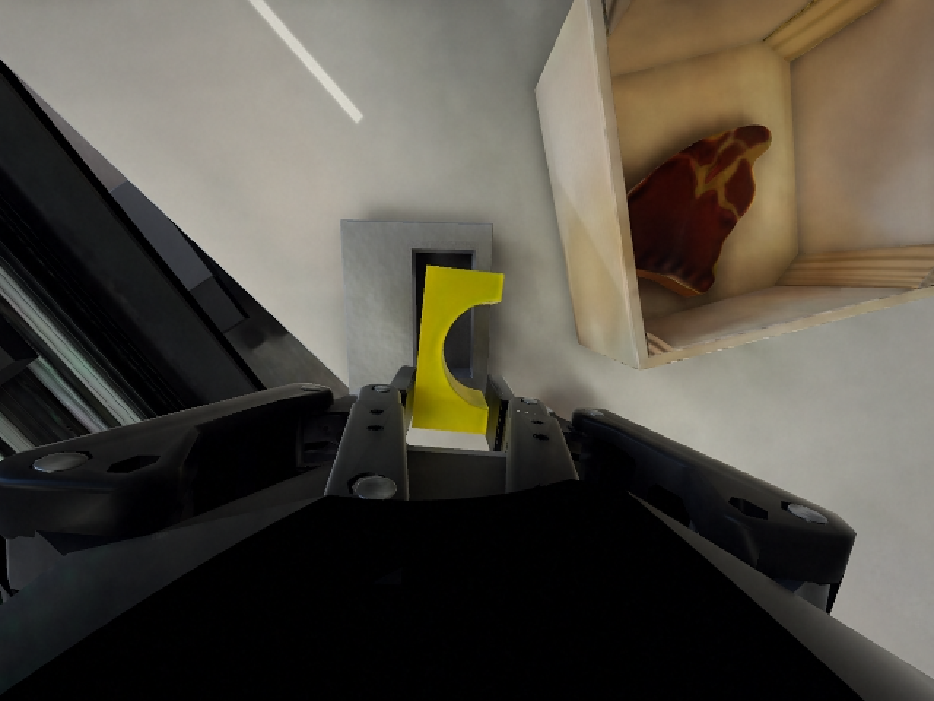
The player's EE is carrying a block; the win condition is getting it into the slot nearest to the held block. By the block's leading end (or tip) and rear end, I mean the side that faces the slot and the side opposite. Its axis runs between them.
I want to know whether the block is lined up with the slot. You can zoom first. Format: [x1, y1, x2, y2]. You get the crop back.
[310, 170, 590, 450]
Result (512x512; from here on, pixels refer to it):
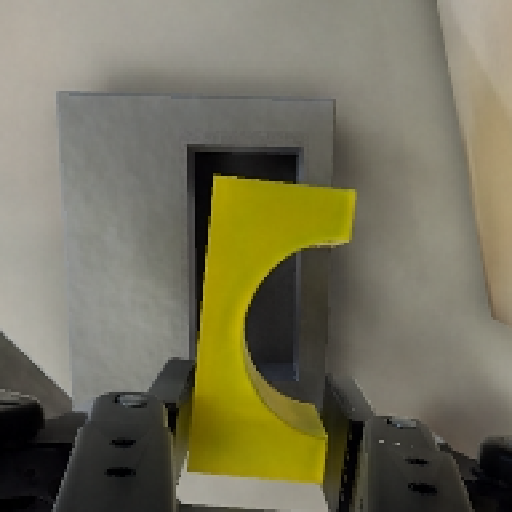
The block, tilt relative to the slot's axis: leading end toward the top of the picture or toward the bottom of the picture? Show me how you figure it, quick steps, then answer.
Leading end at (267, 320)
30 mm back along its center line: (269, 333)
If it were straight, that would be at (270, 347)
The difference has a component of 13.2 px toward the top of the picture
At about 4.74 px/mm, that's 13.2 / 4.74 = 2.8 mm
Its rear end leans asin(2.8 / 30) = 5° that way, so its leading end points toward the bottom of the picture
Answer: down
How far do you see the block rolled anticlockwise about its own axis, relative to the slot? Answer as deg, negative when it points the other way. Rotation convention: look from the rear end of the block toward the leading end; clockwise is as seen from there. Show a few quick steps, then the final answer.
Across its leading end, its midline runs from (211, 314) to (322, 326)
Matched to the slot, that would run from (211, 320) to (322, 321)
So it's rolled about 6° clockwise
Answer: -6
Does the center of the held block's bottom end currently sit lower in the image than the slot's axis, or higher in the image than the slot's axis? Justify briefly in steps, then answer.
Leading end at (267, 320), slot at (244, 268)
Gap along the axis ≈ 8.0 mm
Pushed straight in, it lands at (266, 315)
Its miss has a component of 47.3 px toward the bottom of the picture
Scale that way ≈ 3.75 px/mm
Offset = 47.3 / 3.75 = 12.6 mm
Answer: lower
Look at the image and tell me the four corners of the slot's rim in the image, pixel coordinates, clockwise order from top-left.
(186, 144), (303, 147), (298, 381), (189, 381)
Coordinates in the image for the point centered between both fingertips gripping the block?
(258, 408)
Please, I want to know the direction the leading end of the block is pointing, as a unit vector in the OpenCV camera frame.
[-0.05, -0.10, 0.99]
